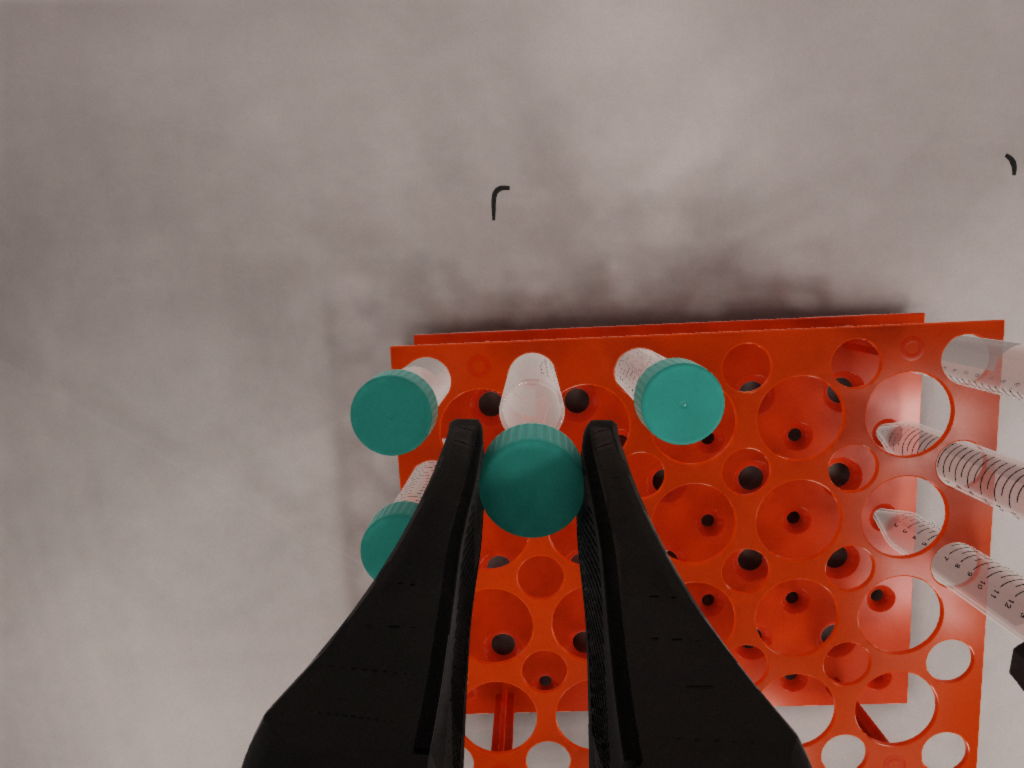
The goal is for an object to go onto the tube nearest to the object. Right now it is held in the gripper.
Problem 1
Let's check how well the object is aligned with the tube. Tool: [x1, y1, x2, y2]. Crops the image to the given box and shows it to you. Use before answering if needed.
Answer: [440, 330, 660, 550]
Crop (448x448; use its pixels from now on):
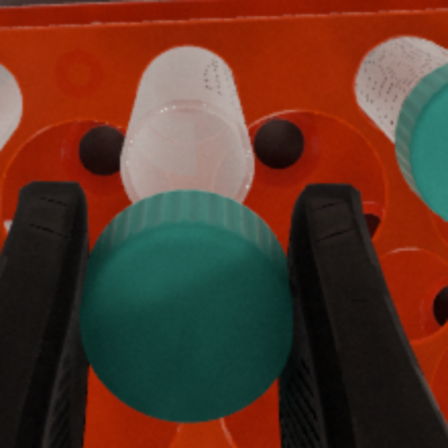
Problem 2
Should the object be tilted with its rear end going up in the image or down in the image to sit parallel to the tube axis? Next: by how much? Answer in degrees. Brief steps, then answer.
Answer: Leading end at [187, 286]
10 mm back along its center line: [186, 324]
If it were straight, that would be at [187, 315]
The difference has a component of 9.1 px down in the image
At about 9.98 px/mm, that's 9.1 / 9.98 = 0.9 mm
Its rear end leans asin(0.9 / 10) = 5° that way, so its leading end points up in the image
So: 5° up
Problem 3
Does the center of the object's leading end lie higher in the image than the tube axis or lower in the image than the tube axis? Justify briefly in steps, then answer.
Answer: Leading end at [187, 286], tube at [187, 165]
Gap along the axis ≈ 29.2 mm
Pushed straight on, it lands at [187, 221]
Its miss has a component of 56.4 px down in the image
Scale that way ≈ 7.85 px/mm
Offset = 56.4 / 7.85 = 7.2 mm
So: lower
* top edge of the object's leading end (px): [188, 187]
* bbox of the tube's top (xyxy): [119, 98, 254, 231]
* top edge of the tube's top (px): [187, 98]
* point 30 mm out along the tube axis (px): [187, 221]
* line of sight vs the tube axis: 11°
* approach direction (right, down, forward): [0.03, -0.15, 0.99]
